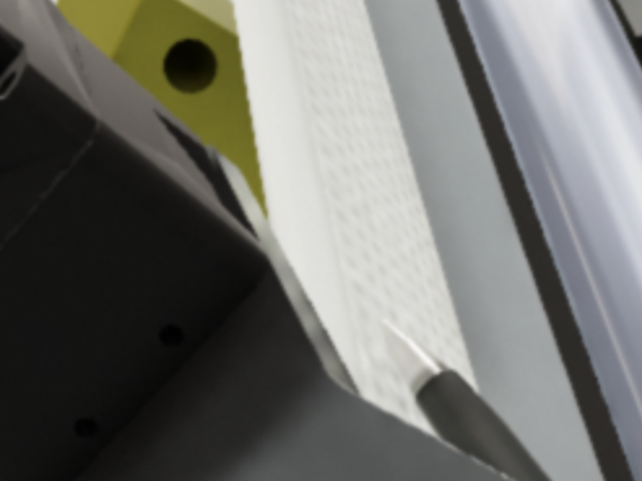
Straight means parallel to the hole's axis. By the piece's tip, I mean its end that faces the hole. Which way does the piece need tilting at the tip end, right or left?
Right
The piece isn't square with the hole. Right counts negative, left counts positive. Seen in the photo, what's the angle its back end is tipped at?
-7°
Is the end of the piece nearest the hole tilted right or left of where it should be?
left
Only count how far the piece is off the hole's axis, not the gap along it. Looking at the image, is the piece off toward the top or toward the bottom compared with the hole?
It's off toward the bottom of the image.
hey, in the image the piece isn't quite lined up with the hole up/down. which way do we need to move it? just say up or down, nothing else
up
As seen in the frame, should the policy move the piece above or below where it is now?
Above
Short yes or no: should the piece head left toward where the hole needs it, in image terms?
Yes
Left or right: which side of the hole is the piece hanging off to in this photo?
right
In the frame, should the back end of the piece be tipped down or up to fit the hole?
up
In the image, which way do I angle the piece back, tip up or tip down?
Tip down
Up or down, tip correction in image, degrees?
Down 12°
